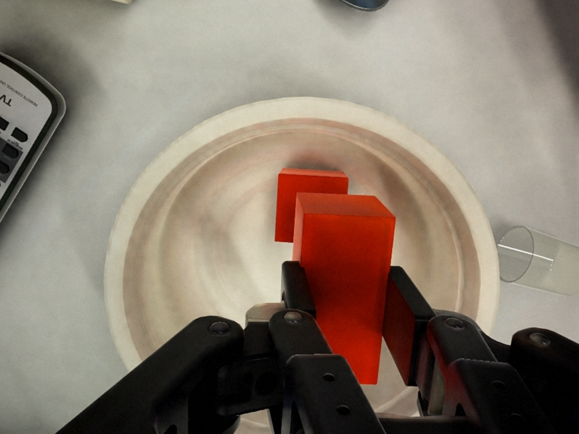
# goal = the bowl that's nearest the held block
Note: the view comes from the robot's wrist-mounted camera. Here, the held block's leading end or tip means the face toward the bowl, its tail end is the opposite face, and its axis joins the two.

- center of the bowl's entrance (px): (298, 297)
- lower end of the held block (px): (329, 269)
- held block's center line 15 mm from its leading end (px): (335, 285)
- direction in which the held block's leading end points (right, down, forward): [0.01, -0.22, 0.98]
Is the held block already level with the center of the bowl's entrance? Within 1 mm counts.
yes
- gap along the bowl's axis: 1.0 mm
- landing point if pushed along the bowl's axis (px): (328, 268)
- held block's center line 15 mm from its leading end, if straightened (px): (334, 285)
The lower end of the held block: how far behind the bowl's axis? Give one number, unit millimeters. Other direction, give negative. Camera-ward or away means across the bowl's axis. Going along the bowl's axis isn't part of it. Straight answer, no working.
-8.9
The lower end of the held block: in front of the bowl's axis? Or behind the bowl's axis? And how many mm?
8.9 mm in front
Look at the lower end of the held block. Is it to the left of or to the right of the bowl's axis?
right
